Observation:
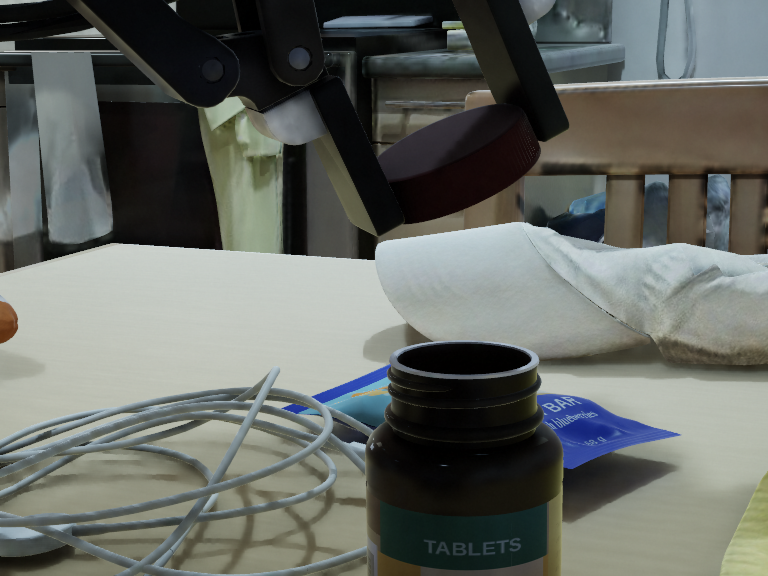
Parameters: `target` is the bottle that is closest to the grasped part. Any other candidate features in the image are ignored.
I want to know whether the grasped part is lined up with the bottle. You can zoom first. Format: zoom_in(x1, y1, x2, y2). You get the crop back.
zoom_in(320, 40, 700, 420)
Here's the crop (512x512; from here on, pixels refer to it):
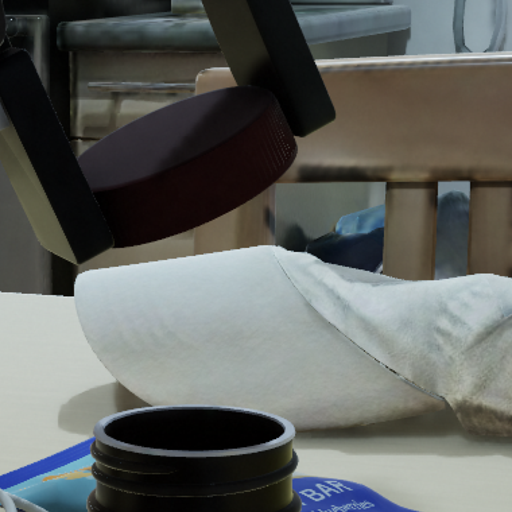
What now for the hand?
Tilt the grasped part's top 22° right and 12° away from the camera, pivoting on its bottom. Shift the grasped part 12.3 mm towards the camera. Then guide it straight on.
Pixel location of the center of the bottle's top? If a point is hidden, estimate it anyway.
(194, 427)
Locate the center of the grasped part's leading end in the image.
(188, 190)
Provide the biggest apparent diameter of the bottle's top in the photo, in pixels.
203 px
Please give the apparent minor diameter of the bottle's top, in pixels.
49 px
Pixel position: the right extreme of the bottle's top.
(296, 427)
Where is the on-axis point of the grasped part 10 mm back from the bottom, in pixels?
(167, 140)
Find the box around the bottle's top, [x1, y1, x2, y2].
[92, 404, 295, 453]
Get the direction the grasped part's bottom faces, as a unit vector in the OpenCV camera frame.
[0.40, 0.85, 0.34]
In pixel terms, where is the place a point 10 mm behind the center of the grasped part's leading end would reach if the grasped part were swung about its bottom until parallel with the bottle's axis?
(188, 134)
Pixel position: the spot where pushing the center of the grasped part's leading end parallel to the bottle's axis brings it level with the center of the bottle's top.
(188, 411)
